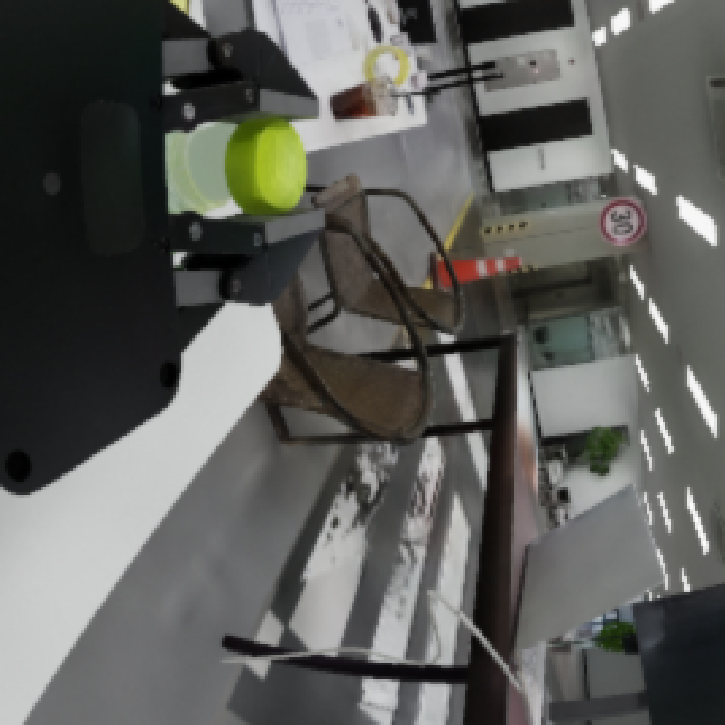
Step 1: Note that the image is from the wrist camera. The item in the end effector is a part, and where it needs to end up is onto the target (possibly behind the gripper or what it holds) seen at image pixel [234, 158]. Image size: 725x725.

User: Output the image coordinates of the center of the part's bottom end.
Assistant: [255, 167]
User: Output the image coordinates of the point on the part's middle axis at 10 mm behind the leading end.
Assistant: [279, 165]
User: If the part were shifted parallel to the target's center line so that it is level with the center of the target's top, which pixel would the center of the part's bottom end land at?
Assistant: [228, 174]
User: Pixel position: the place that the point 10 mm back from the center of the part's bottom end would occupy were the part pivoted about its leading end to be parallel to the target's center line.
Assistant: [281, 161]
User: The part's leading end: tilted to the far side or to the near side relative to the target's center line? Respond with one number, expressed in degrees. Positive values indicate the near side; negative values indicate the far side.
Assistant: -7
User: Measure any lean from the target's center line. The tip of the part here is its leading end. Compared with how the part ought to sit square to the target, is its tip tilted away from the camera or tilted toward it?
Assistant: Away from the camera
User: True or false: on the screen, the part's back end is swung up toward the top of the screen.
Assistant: False
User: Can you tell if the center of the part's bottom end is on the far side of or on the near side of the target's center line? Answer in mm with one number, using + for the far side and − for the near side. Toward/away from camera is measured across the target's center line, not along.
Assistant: -6
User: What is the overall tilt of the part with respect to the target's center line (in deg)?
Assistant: 10
